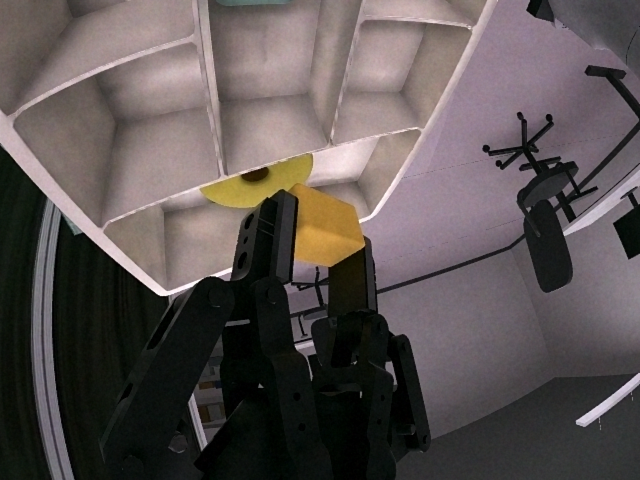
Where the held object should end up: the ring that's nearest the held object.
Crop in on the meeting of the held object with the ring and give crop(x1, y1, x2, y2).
crop(90, 0, 430, 340)
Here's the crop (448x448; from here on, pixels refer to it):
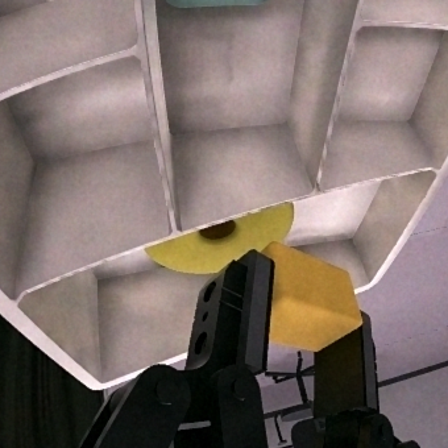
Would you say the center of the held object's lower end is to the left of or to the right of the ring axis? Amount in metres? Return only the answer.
Right, 0.0233 m
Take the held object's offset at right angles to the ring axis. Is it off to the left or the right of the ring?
right
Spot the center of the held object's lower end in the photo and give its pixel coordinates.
(291, 273)
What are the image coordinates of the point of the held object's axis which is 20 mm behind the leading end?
(301, 324)
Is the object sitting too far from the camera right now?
No
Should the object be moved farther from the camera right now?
Yes
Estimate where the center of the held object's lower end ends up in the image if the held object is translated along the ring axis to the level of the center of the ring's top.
(271, 202)
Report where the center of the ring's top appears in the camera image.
(218, 232)
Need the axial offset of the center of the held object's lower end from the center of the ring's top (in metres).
0.0329 m
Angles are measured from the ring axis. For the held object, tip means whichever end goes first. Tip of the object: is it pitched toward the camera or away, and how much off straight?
Away, 5°
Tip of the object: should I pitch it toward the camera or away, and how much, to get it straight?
Toward, 5°
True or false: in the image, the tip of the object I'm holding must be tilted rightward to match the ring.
False
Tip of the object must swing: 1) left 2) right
1
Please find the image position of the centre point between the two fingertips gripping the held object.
(296, 308)
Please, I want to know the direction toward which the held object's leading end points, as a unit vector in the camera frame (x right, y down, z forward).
[-0.17, -0.87, 0.47]
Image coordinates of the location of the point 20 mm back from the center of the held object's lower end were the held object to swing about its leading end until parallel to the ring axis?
(306, 325)
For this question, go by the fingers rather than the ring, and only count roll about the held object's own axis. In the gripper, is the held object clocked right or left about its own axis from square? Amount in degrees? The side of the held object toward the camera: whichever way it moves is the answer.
Left, 2°
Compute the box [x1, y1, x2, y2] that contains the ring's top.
[140, 177, 293, 275]
